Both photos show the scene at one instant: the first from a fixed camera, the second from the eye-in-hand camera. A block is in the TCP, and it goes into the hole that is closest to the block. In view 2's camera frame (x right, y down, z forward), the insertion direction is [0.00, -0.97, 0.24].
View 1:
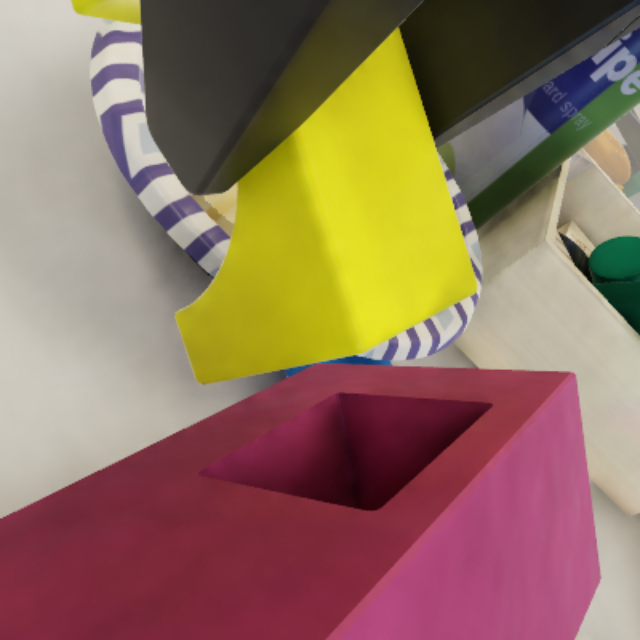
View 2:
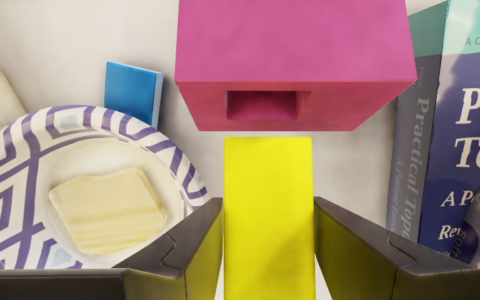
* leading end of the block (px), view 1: [345, 338]
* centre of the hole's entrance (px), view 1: [351, 437]
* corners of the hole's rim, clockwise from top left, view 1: [194, 474], [337, 392], [495, 403], [375, 513]
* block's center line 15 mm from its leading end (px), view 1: [311, 231]
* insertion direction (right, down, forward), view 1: [0.16, 0.98, 0.13]
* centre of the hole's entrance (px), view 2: [264, 107]
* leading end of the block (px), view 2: [265, 140]
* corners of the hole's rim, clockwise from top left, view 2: [222, 90], [312, 90], [296, 119], [226, 119]
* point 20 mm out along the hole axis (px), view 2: [265, 156]
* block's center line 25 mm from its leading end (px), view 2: [265, 206]
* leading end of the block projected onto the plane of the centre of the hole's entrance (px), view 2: [264, 105]
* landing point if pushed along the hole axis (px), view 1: [362, 438]
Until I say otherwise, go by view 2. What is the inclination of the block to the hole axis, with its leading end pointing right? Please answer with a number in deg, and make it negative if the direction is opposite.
1
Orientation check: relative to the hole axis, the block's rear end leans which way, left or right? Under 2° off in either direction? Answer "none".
none
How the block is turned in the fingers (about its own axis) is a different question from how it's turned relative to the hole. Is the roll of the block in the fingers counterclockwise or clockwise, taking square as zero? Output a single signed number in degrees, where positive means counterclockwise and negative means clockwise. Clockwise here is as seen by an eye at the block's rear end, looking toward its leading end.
1
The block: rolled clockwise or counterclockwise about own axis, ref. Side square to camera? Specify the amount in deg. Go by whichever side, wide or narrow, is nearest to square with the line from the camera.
4° clockwise
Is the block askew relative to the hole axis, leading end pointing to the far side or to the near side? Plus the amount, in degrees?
10° to the near side
